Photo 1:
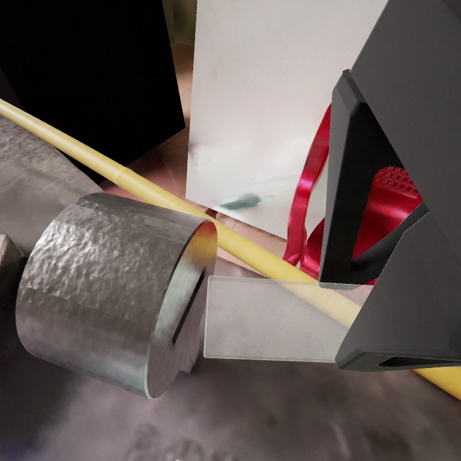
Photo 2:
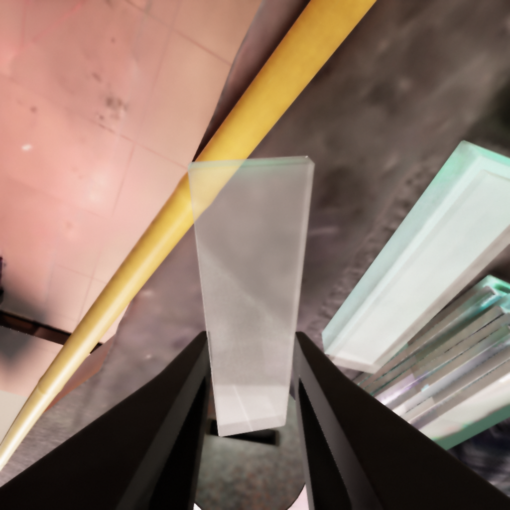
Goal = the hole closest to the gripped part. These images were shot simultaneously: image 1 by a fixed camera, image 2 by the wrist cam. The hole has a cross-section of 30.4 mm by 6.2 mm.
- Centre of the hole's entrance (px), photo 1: (189, 304)
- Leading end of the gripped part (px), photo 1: (206, 314)
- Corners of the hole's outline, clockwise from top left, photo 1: (203, 268), (204, 277), (173, 346), (171, 339)
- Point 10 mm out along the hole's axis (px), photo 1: (214, 312)
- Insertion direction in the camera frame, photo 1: [-0.95, -0.25, 0.17]
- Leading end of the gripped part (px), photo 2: (251, 426)
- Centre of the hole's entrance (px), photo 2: (243, 432)
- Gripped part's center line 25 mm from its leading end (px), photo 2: (251, 392)
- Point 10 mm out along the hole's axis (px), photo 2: (250, 423)
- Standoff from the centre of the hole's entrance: 7 mm
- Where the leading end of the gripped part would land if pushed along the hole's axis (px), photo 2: (247, 432)
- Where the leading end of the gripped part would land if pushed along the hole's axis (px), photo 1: (188, 308)

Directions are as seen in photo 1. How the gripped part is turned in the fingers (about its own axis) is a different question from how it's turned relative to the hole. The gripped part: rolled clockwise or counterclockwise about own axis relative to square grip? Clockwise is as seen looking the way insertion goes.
Counterclockwise

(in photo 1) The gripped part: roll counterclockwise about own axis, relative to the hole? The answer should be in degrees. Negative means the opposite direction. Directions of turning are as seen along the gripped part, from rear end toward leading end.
11

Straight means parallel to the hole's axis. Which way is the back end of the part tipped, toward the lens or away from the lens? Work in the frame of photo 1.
Away from the lens

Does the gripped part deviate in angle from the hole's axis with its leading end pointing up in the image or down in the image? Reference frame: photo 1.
Down

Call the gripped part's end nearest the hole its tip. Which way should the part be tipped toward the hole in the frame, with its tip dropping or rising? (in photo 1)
rising

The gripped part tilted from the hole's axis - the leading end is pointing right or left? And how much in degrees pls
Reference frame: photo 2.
17° right

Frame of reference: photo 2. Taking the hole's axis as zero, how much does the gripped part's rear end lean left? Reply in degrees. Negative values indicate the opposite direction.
17
